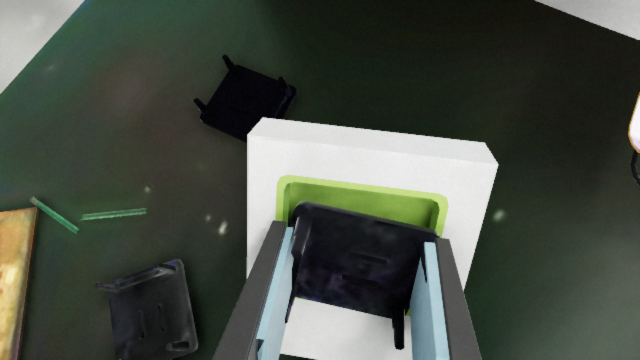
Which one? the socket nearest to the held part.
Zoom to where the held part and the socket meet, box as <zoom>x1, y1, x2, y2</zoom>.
<zoom>270, 100, 530, 360</zoom>
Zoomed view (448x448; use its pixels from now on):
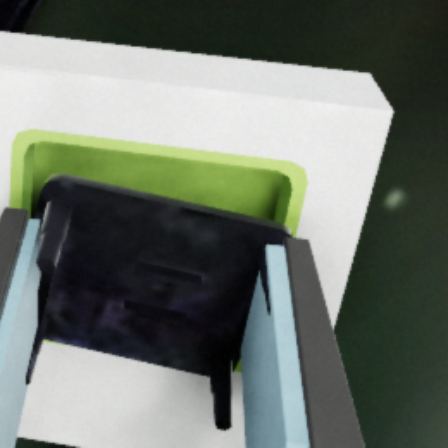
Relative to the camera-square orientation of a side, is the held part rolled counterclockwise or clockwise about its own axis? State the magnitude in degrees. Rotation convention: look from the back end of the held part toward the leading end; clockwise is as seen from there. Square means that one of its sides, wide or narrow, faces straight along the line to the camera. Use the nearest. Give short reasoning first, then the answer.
Across its leading end, its midline runs from (29, 251) to (261, 303)
Square to the camera, that would run from (28, 267) to (266, 287)
So it's rolled about 10° clockwise
Final answer: clockwise, 10 deg
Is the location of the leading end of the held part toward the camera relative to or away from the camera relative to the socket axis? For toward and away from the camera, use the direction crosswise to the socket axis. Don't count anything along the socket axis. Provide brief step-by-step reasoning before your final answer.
Leading end at (145, 277), socket at (144, 257)
Gap along the axis ≈ 5.2 mm
Pushed straight in, it lands at (147, 261)
Its miss has a component of 3.4 px away from the camera
Scale that way ≈ 4.36 px/mm
Offset = 3.4 / 4.36 = 0.8 mm
Final answer: away
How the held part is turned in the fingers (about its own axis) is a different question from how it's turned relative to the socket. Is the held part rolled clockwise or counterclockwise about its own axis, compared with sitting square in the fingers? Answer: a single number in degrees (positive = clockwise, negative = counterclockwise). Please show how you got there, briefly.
Across its leading end, its midline runs from (29, 251) to (261, 303)
Square in the fingers, that would run from (28, 264) to (265, 290)
So it's rolled about 9° clockwise
Final answer: 9
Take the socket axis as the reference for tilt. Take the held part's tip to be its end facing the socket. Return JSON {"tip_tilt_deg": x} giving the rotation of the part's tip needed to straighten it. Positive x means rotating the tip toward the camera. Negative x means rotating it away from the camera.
{"tip_tilt_deg": -8}
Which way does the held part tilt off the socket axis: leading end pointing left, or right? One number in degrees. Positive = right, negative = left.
-1
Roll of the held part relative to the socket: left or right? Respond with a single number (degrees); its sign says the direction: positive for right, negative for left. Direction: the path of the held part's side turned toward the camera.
8
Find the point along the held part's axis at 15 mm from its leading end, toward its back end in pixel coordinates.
(141, 338)
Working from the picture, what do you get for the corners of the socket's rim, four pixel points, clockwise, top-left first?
(24, 138), (296, 173), (253, 365), (15, 329)
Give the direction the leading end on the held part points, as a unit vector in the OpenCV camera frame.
[0.11, -0.54, 0.84]
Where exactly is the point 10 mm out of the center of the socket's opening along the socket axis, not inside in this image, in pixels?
(141, 288)
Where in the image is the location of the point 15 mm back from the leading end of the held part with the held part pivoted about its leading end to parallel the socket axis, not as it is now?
(140, 329)
